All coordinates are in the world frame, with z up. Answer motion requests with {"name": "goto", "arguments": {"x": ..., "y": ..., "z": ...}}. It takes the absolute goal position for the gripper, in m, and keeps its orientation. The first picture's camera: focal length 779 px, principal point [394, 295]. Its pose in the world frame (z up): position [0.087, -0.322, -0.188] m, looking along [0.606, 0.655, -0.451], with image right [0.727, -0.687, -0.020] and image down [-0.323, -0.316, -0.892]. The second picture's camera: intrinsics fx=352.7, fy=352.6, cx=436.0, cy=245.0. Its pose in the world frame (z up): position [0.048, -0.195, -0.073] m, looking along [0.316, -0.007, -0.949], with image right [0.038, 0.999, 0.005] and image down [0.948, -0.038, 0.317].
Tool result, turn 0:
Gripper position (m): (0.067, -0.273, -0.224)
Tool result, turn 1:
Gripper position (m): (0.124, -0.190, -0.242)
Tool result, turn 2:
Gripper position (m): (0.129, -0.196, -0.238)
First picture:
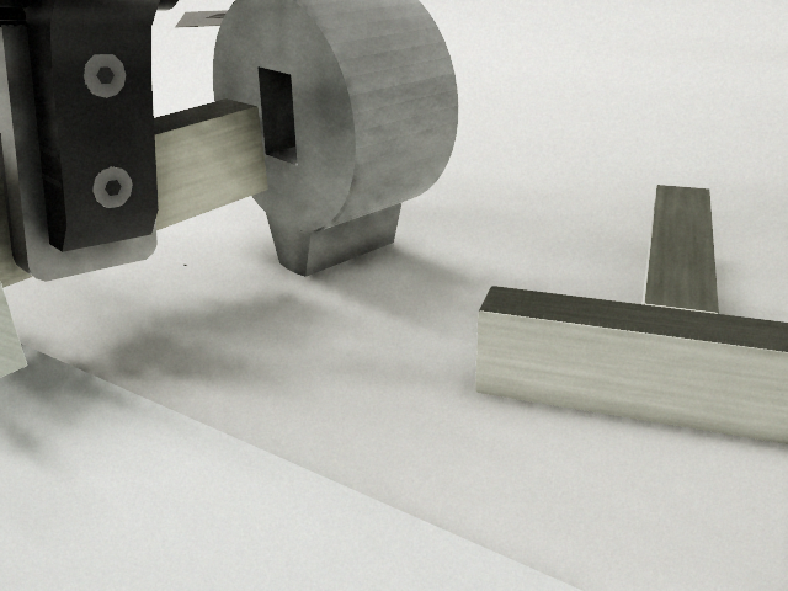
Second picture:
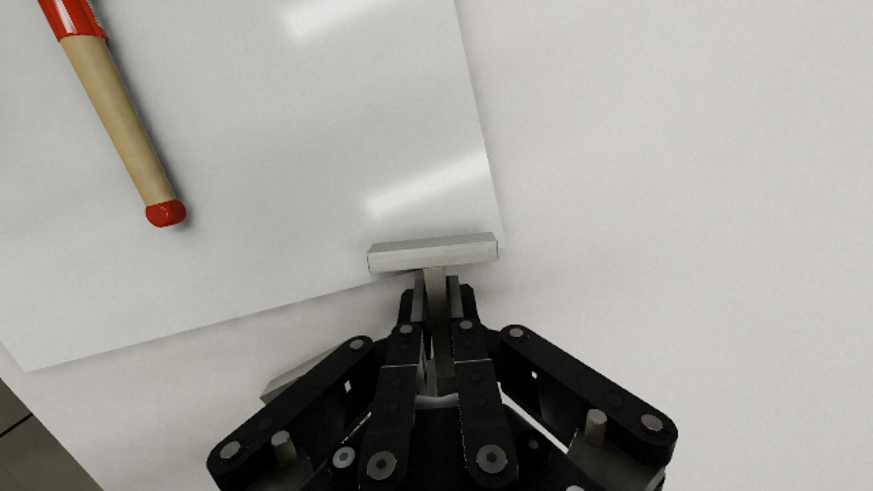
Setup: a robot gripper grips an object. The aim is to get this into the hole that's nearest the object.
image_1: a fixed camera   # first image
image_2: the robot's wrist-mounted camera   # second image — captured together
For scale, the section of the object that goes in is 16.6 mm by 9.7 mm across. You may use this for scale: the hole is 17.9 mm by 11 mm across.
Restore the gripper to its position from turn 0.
{"name": "goto", "arguments": {"x": 0.067, "y": -0.273, "z": -0.224}}

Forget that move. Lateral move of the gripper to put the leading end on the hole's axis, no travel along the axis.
{"name": "goto", "arguments": {"x": 0.129, "y": -0.196, "z": -0.234}}
